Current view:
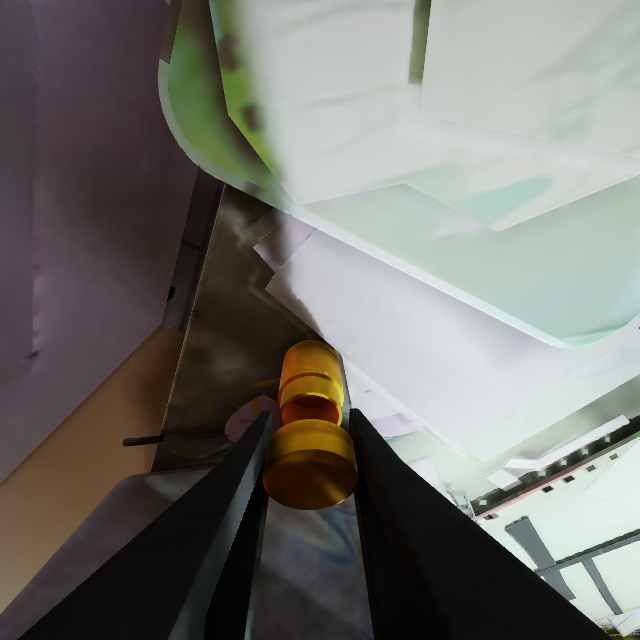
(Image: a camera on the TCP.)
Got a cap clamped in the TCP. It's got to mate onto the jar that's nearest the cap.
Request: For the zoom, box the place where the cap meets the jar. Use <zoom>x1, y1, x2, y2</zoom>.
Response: <zoom>200, 360, 380, 540</zoom>
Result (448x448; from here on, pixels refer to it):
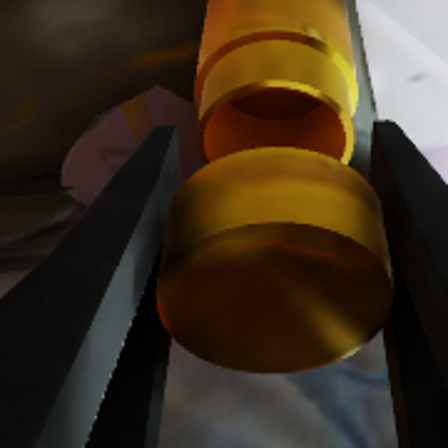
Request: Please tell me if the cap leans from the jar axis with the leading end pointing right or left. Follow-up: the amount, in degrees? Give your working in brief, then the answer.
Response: Leading end at [275, 226]
10 mm back along its center line: [275, 297]
If it were straight, that would be at [274, 297]
The difference has a component of 1.2 px right
At about 8.34 px/mm, that's 1.2 / 8.34 = 0.1 mm
Its back end leans asin(0.1 / 10) = 1° that way, so its leading end points left
Final answer: Left, 1°
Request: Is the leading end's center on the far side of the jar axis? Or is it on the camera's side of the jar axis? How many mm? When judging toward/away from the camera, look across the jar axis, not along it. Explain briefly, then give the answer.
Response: Leading end at [275, 226], jar at [275, 142]
Gap along the axis ≈ 17.4 mm
Pushed straight on, it lands at [276, 131]
Its miss has a component of 11.6 px towards the camera
Scale that way ≈ 4.87 px/mm
Offset = 11.6 / 4.87 = 2.4 mm
Final answer: Camera's side, 2.4 mm
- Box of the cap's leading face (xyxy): [167, 147, 382, 296]
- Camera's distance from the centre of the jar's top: 12.0 cm
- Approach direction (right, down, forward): [-0.02, -0.45, 0.89]
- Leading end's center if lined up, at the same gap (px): [273, 239]
